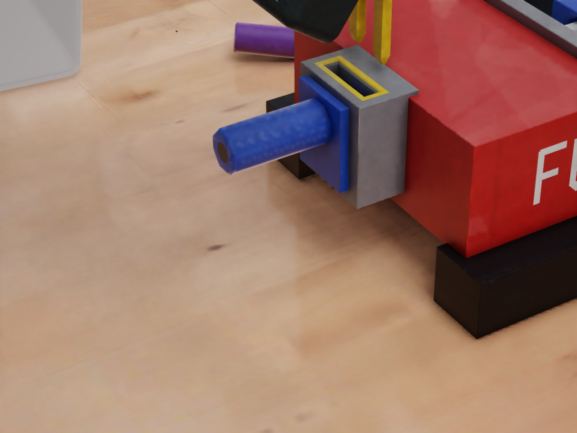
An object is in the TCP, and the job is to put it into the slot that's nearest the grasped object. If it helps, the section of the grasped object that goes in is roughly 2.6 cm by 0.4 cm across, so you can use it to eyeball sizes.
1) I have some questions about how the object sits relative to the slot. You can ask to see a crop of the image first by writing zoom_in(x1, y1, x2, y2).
zoom_in(300, 0, 450, 150)
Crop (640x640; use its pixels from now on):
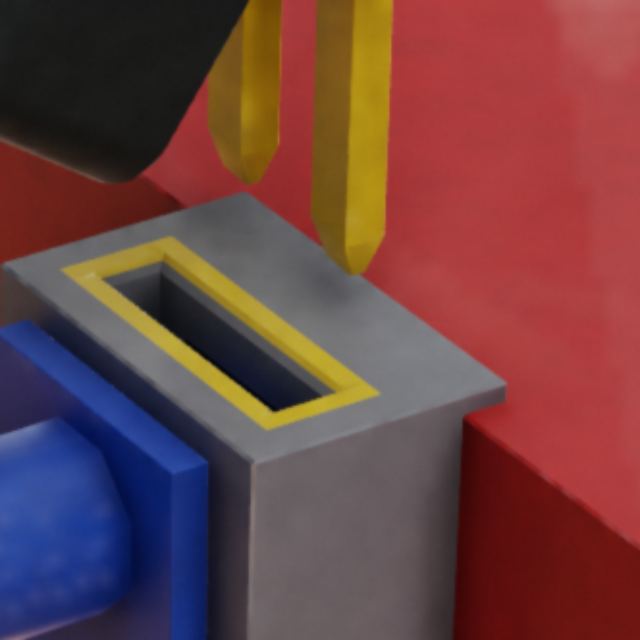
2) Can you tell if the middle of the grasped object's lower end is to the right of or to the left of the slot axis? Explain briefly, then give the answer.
Lower end at (293, 219), slot at (217, 330)
Gap along the axis ≈ 3.4 mm
Pushed straight in, it lands at (292, 252)
Its miss has a component of 72.9 px to the right
Scale that way ≈ 11.13 px/mm
Offset = 72.9 / 11.13 = 6.5 mm
Final answer: Right
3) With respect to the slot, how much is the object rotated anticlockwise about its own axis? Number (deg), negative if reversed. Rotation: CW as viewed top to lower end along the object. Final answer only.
-4
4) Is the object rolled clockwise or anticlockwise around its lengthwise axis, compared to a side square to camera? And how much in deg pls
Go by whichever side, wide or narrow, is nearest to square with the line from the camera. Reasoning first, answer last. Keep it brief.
Across its lower end, its midline runs from (281, 222) to (305, 216)
Square to the camera, that would run from (279, 219) to (307, 219)
So it's rolled about 30° anticlockwise
Final answer: Anticlockwise, 30°
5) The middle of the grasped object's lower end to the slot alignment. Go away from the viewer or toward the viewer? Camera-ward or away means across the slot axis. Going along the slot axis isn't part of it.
Toward
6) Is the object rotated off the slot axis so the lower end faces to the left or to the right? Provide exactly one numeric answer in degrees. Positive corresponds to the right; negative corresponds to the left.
0
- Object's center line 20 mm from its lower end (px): (298, 21)
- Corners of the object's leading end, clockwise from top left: (216, 165), (240, 159), (373, 275), (348, 281)
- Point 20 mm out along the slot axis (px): (221, 130)
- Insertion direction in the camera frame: [0.01, 0.82, 0.57]
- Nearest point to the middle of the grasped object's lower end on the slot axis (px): (218, 296)
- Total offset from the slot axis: 16.1 mm
